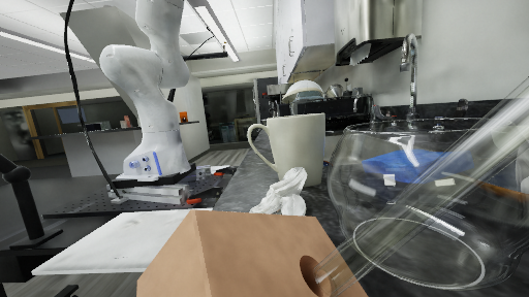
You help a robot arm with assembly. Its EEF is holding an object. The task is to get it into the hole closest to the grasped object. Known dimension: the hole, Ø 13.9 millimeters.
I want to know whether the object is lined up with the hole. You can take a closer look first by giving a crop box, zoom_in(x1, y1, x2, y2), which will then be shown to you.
zoom_in(270, 127, 440, 297)
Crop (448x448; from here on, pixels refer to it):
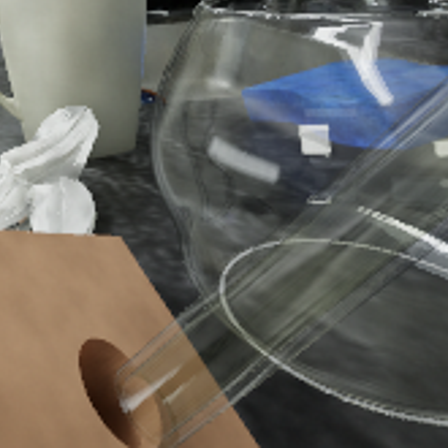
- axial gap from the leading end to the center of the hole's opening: 0.9 mm
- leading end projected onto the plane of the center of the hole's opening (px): (141, 410)
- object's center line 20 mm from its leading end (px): (257, 313)
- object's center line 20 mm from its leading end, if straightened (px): (266, 320)
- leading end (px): (146, 406)
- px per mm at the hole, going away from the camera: 4.1

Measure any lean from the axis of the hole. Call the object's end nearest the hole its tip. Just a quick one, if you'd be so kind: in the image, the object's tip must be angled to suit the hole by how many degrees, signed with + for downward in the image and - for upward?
-3°

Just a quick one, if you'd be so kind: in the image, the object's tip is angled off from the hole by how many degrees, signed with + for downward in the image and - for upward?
+3°
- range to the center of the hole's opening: 8.3 cm
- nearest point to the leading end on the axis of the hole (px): (124, 387)
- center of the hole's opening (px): (120, 391)
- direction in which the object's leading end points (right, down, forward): [-0.55, 0.77, 0.33]
